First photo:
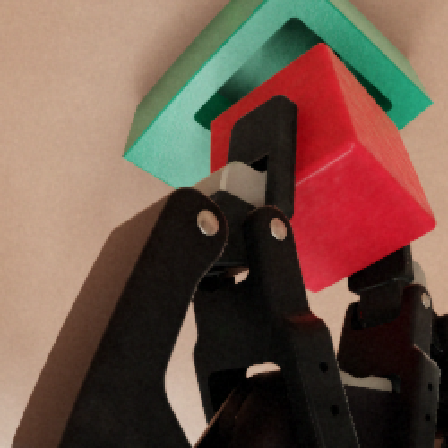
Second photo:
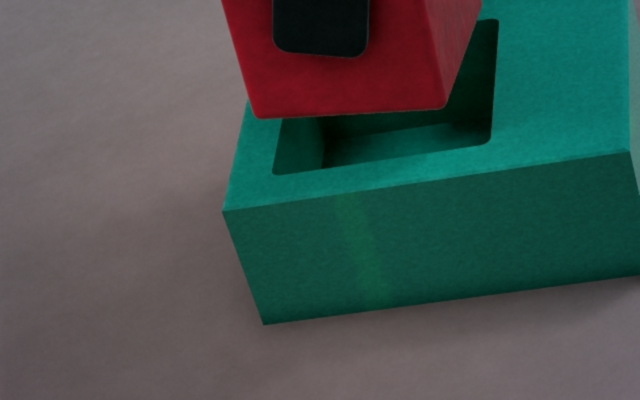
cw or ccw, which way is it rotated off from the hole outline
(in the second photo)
cw
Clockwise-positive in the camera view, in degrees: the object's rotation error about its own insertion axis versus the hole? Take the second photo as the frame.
7°
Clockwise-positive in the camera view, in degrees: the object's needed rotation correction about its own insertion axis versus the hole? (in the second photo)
-7°
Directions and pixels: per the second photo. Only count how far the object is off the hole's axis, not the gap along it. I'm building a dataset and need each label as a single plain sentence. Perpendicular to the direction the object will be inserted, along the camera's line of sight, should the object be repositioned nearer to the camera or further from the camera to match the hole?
It should be repositioned nearer to the camera.
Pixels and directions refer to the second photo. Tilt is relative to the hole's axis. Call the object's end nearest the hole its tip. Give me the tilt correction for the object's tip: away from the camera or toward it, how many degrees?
Away from the camera, 3°
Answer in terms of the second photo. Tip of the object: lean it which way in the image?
Right
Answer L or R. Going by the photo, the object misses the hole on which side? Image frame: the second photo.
L
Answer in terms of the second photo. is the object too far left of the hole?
yes
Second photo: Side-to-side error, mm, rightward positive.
-2 mm
